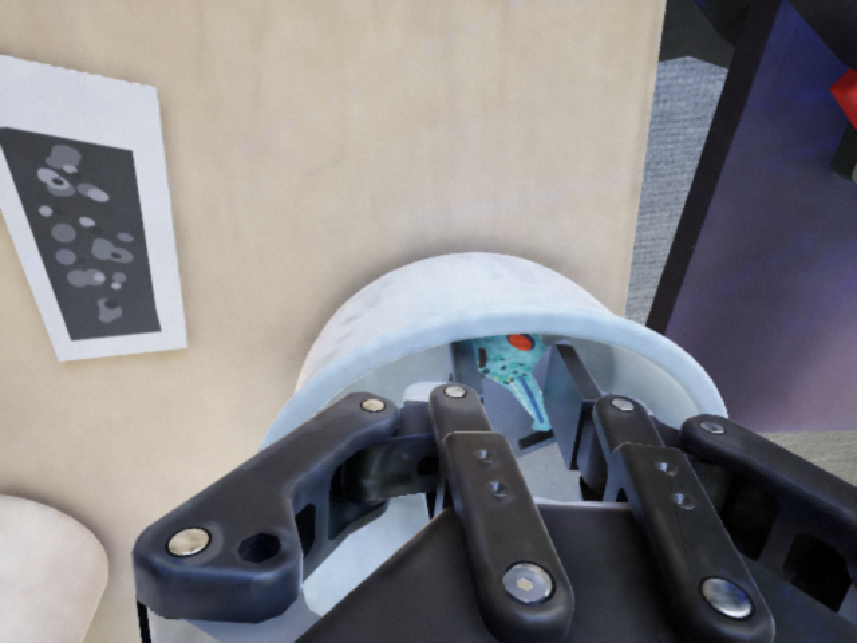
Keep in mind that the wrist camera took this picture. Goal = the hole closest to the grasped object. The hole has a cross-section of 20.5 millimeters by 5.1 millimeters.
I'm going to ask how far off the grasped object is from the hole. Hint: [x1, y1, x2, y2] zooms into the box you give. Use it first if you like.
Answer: [420, 280, 630, 490]
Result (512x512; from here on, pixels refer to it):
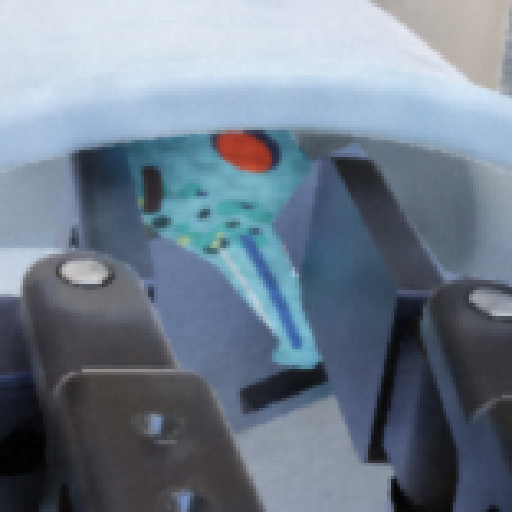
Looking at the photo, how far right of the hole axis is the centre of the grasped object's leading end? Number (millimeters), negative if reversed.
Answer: +2.3
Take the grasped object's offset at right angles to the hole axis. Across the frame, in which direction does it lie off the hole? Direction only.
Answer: right
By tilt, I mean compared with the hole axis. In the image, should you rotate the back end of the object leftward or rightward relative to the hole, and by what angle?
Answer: Leftward, 6°
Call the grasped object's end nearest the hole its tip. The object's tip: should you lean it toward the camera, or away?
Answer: toward
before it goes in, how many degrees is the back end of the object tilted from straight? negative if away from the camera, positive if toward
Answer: +4°
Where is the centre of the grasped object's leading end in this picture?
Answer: [312, 363]
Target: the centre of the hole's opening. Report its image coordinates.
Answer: [303, 376]
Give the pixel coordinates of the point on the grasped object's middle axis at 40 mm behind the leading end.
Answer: [203, 174]
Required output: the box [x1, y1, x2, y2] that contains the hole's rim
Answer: [238, 336, 372, 416]
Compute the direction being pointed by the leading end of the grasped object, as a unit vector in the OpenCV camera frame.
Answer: [0.46, 0.71, 0.53]
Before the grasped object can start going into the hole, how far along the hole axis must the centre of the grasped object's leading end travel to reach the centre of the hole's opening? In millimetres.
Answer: 1.4 mm
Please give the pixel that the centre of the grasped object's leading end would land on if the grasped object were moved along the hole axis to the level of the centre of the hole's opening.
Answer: [317, 369]
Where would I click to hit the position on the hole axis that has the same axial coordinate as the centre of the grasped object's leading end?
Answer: [298, 371]
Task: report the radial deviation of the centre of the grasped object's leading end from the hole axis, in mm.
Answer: 2.3 mm
